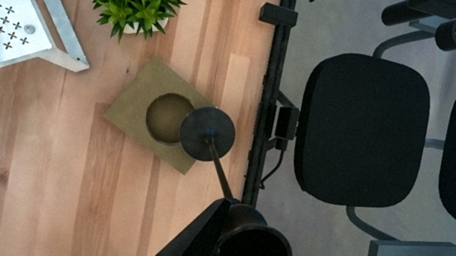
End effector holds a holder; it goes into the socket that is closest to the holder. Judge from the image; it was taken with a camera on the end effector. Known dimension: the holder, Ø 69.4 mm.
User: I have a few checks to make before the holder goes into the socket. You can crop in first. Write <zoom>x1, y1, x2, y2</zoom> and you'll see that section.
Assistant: <zoom>150, 6, 400, 256</zoom>
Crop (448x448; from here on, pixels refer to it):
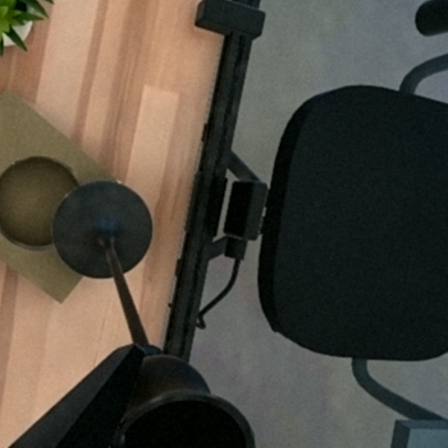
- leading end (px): [102, 229]
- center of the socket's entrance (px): [40, 203]
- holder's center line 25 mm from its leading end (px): [105, 238]
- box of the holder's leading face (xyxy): [51, 180, 152, 277]
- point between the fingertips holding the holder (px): [181, 386]
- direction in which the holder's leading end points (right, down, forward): [-0.15, -0.19, 0.97]
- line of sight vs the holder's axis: 13 degrees
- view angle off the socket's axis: 4 degrees
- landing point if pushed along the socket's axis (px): [95, 225]
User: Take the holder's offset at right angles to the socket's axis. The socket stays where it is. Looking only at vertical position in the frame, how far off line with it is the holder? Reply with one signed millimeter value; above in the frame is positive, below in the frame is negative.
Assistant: -16.9 mm
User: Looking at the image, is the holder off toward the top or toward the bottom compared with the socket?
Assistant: It's off toward the bottom of the image.
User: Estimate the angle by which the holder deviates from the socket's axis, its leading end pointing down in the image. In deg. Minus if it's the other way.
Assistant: -7
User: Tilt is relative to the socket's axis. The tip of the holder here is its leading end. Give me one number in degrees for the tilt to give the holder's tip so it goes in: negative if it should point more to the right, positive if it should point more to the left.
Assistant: +6°
